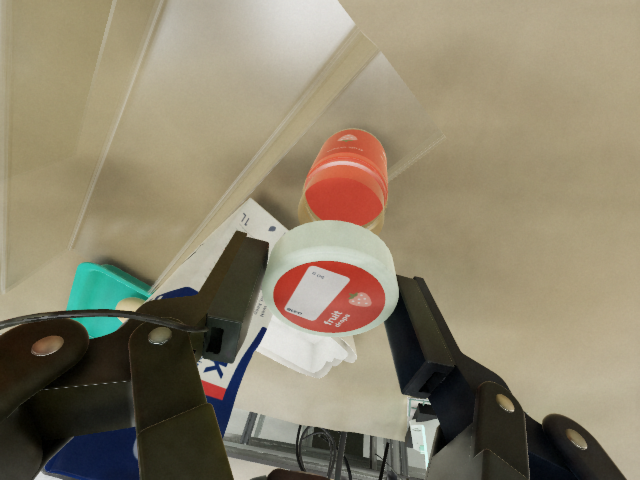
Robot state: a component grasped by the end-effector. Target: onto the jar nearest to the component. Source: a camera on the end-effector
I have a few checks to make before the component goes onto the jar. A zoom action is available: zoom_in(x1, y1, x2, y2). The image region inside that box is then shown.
zoom_in(190, 120, 410, 340)
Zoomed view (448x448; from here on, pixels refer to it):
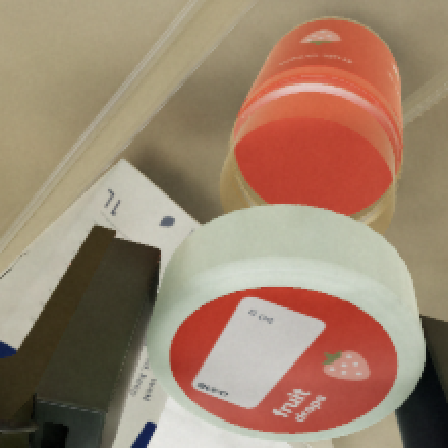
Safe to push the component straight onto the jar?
No. Swing the component's back end 6.1 deg left, pivoting on its leading end. Shift the component 4.4 mm towards the camera. Then push it straight on.
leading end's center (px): (285, 305)
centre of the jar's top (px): (305, 199)
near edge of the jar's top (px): (321, 118)
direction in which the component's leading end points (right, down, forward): [0.06, -0.63, 0.78]
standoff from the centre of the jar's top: 35.9 mm
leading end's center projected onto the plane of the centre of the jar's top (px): (304, 213)
